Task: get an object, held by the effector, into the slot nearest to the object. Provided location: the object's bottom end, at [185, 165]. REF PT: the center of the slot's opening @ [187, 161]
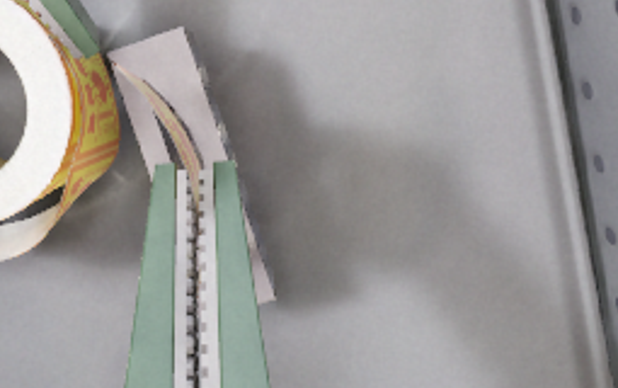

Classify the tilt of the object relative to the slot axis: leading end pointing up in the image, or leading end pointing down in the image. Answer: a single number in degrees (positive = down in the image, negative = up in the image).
5
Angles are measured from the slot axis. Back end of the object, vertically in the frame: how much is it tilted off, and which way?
5°, up
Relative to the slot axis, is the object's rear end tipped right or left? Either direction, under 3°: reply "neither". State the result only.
neither
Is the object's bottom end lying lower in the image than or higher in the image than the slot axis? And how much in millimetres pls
0.5 mm higher
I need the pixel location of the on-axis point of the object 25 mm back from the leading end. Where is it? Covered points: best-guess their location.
[179, 170]
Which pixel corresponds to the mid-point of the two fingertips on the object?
[198, 205]
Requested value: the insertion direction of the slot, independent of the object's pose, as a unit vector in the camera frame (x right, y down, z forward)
[0.06, -0.12, 0.99]
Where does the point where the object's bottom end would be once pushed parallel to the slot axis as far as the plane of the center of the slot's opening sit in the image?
[189, 159]
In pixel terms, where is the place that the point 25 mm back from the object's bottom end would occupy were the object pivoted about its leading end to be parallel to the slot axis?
[176, 180]
